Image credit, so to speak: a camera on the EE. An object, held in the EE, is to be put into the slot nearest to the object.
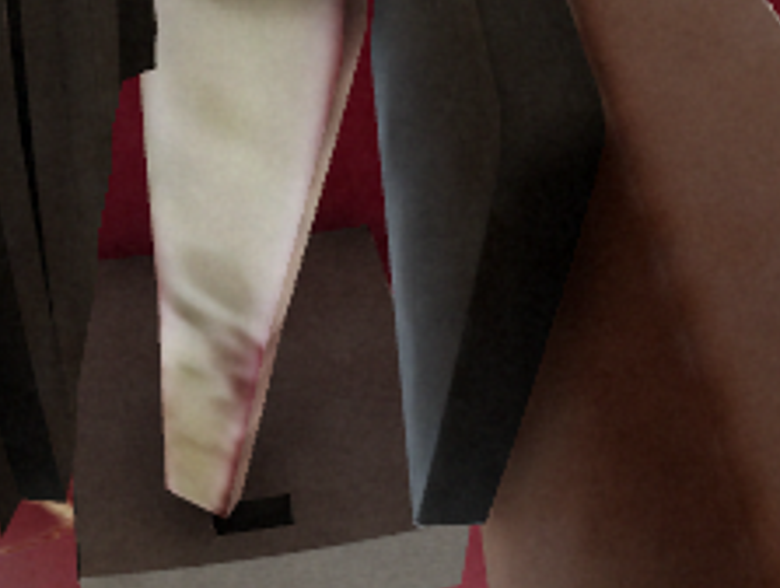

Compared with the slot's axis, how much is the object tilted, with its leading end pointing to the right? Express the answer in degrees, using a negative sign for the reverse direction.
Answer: -5.8
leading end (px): (203, 493)

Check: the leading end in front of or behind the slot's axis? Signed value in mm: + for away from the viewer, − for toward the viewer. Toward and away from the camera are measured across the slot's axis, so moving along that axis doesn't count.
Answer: 1.7

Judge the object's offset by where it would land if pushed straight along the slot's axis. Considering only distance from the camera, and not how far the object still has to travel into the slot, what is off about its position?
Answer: It is too far from the camera

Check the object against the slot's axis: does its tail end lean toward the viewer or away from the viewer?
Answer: toward

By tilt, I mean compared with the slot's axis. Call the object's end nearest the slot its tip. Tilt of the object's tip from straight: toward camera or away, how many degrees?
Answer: Away, 9.0°

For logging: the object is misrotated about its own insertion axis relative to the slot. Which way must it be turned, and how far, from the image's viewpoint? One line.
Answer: counterclockwise 37.7 degrees

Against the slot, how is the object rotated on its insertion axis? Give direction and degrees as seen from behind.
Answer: Clockwise 37.7°
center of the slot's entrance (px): (252, 515)
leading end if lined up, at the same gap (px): (250, 498)
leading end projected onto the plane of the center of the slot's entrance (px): (206, 510)

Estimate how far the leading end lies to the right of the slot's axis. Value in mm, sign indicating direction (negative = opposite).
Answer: -5.8
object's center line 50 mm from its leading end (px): (217, 299)
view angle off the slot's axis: 29.4°
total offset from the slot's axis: 6.0 mm
